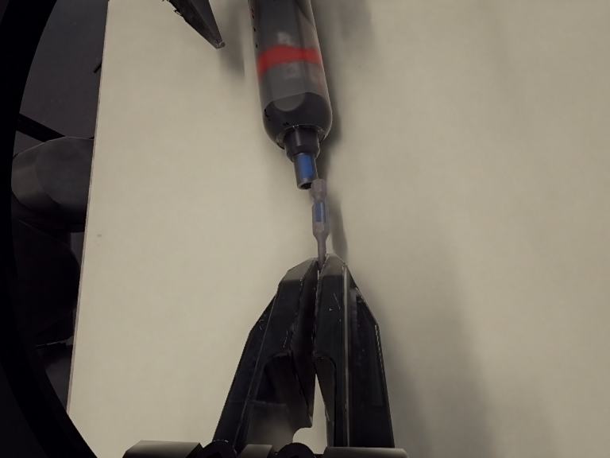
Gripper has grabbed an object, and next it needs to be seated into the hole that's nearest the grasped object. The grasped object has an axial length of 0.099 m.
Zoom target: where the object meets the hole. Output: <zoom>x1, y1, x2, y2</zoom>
<zoom>270, 140, 380, 250</zoom>
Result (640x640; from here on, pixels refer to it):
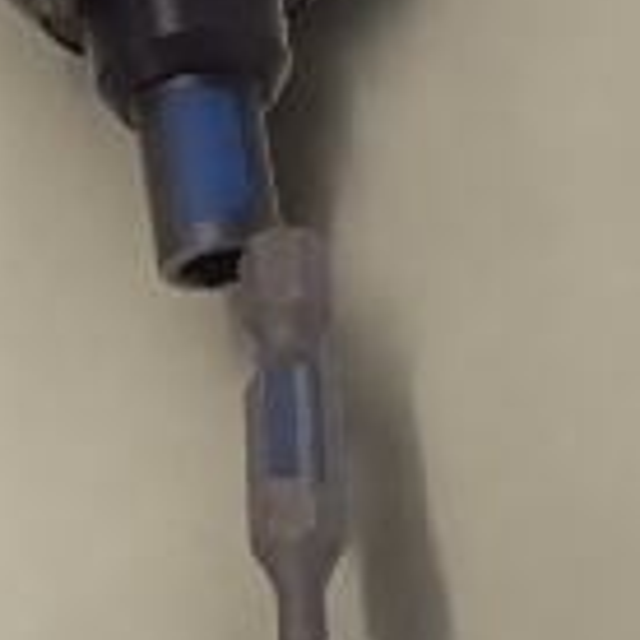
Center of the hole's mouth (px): (222, 268)
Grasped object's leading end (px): (283, 244)
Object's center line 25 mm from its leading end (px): (298, 542)
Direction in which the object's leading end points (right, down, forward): [-0.02, -0.91, 0.41]
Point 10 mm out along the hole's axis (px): (241, 386)
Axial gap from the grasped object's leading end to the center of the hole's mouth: 0.8 mm
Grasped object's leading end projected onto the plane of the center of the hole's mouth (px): (281, 234)
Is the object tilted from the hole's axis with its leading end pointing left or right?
Right
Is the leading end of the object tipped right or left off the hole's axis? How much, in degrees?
Right, 6°
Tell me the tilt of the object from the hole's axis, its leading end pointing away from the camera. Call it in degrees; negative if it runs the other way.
12
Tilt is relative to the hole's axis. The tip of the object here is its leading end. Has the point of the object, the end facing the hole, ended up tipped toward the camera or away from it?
Away from it
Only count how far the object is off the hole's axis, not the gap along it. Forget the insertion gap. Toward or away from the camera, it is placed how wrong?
Too much toward the camera
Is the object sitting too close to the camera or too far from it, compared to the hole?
Too close
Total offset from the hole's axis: 7.0 mm
